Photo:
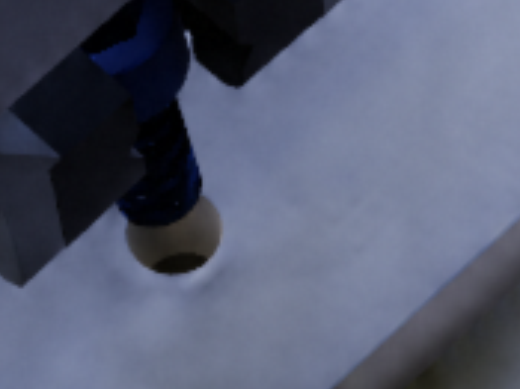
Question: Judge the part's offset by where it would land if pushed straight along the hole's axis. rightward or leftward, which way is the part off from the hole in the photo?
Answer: leftward
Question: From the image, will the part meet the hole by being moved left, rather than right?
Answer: No
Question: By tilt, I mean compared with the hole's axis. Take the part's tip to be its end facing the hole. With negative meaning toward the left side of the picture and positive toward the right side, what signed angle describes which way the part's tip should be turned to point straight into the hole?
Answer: -5°
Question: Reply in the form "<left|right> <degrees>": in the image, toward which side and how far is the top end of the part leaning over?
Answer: left 5
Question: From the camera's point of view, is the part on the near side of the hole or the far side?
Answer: The near side.
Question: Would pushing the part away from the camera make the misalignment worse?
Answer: No
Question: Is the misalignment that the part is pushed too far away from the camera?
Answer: No
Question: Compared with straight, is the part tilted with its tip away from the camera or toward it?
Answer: It's tilted with its tip toward the camera.
